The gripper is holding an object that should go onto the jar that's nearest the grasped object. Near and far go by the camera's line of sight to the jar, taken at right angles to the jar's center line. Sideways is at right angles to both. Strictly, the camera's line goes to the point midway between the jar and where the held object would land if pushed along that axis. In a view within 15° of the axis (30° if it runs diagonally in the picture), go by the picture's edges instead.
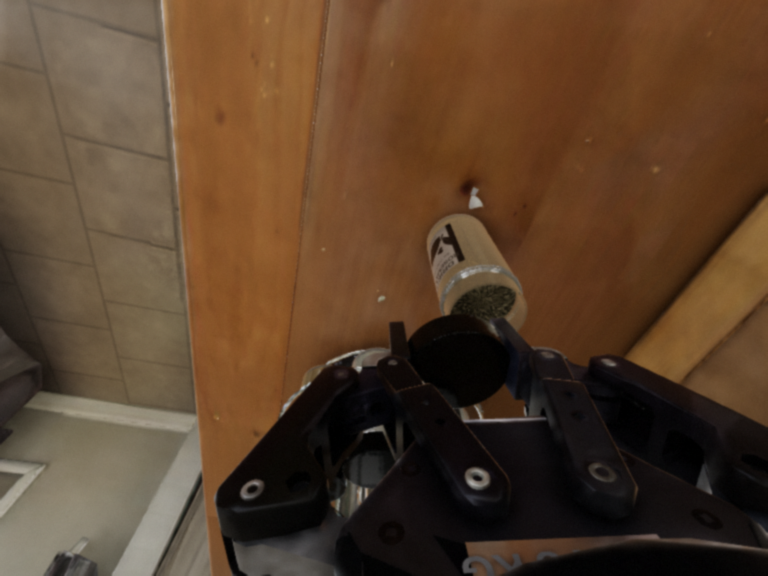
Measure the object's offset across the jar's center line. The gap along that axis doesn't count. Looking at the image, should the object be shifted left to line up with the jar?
No
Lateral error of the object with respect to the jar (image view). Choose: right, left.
Left
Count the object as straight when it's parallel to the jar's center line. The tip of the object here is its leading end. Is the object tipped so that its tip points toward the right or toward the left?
Its tip points toward the left.
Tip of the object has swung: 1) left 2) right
1
